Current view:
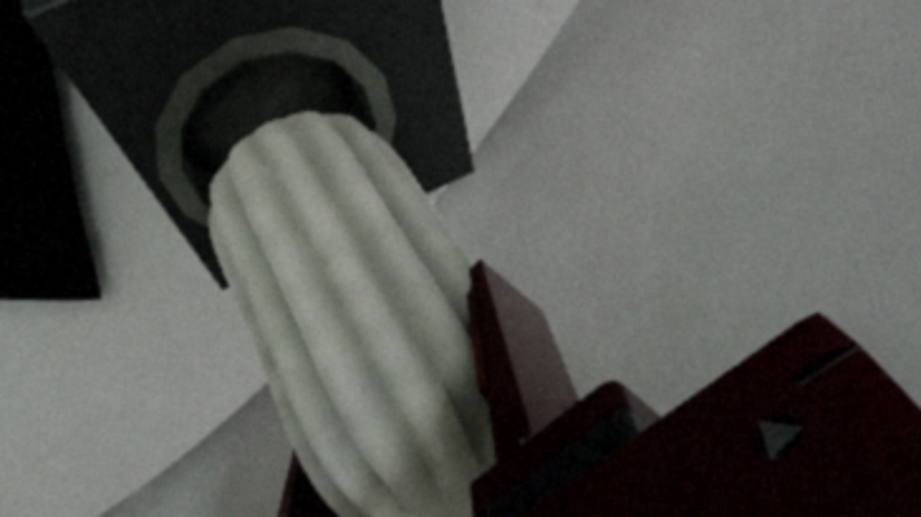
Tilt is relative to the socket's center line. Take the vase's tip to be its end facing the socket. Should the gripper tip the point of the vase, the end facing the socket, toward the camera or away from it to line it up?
Away from it
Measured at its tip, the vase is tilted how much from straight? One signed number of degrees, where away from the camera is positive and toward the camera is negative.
-9.4°
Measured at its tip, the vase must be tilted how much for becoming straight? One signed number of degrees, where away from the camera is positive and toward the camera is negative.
+9.4°
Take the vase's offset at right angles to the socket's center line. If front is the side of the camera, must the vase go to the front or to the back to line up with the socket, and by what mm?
To the front, 4.7 mm.
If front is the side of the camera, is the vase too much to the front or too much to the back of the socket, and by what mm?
Too much to the back, 4.7 mm.
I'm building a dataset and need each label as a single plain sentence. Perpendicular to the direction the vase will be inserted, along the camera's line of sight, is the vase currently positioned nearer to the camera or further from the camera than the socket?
It is positioned further from the camera.
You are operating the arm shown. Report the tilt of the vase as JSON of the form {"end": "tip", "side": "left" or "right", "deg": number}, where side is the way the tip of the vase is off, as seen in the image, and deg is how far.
{"end": "tip", "side": "left", "deg": 2.0}
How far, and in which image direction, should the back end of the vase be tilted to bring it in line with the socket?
2.0° to the left
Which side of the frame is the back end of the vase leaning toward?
Right
